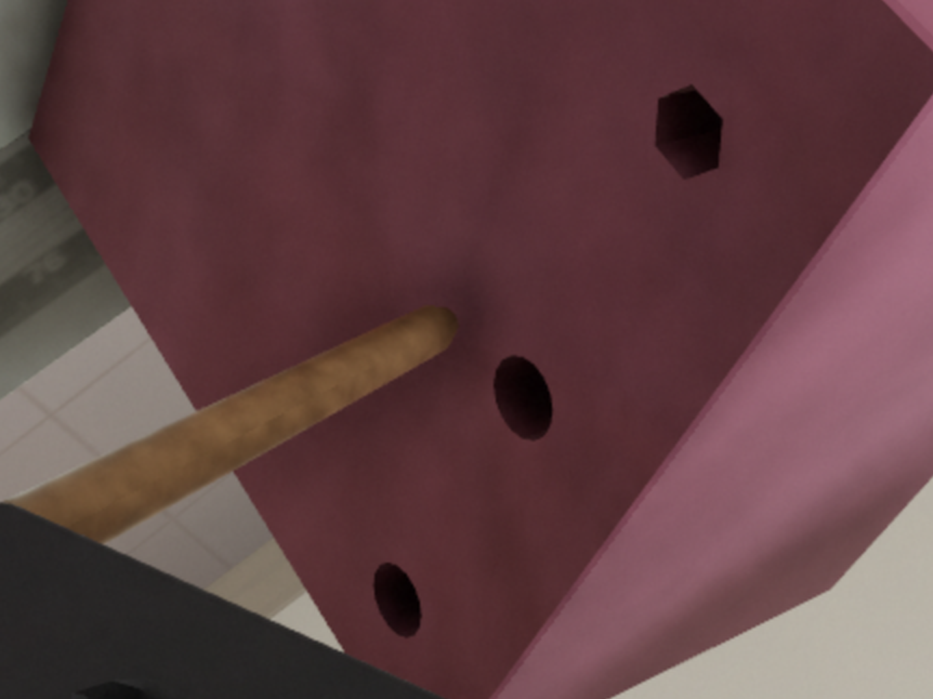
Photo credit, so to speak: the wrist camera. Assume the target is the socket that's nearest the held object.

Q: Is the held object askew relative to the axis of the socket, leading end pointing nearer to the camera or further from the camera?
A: further
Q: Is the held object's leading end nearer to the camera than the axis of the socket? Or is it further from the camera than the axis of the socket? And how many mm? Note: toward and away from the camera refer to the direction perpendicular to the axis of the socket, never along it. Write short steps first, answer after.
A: Leading end at x=445, y=322, socket at x=522, y=398
Gap along the axis ≈ 1.7 mm
Pushed straight in, it lands at x=461, y=317
Its miss has a component of 34.1 px further from the camera
Scale that way ≈ 7.61 px/mm
Offset = 34.1 / 7.61 = 4.5 mm
Final answer: further, 4.5 mm
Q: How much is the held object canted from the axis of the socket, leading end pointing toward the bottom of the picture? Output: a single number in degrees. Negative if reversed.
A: -7
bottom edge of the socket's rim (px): x=536, y=440
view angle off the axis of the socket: 52 degrees
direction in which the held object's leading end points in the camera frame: [0.56, -0.22, 0.80]
